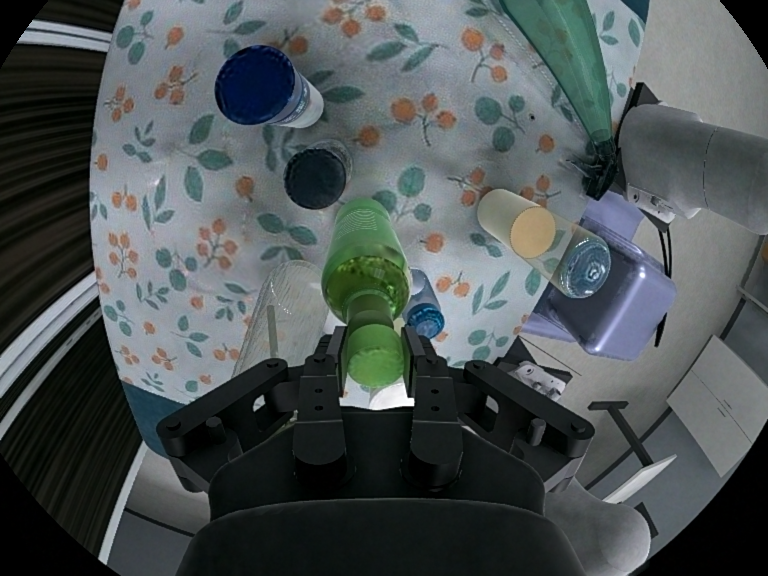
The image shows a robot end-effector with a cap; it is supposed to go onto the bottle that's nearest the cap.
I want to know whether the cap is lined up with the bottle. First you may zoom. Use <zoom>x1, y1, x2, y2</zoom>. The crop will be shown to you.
<zoom>320, 290, 430, 400</zoom>
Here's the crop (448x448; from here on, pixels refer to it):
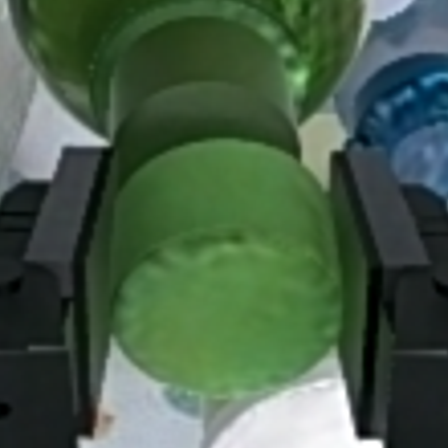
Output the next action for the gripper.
Move the cap 1.5 mm to the left and 4.7 mm toward the viewer. Then guide it straight on.
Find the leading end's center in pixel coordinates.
(222, 227)
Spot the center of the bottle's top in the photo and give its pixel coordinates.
(205, 163)
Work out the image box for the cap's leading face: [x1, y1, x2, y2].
[110, 138, 332, 306]
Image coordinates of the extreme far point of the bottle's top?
(211, 237)
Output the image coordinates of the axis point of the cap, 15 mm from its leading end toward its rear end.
(227, 306)
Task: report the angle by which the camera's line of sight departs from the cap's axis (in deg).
41°
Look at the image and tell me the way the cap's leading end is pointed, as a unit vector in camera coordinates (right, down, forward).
[-0.06, -0.50, 0.87]
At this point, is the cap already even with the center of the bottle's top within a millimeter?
no
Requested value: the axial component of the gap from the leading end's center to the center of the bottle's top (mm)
8.0 mm
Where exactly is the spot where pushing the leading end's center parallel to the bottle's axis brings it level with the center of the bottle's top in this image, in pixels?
(218, 190)
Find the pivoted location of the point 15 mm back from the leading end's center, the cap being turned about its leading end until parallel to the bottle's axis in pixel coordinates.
(229, 305)
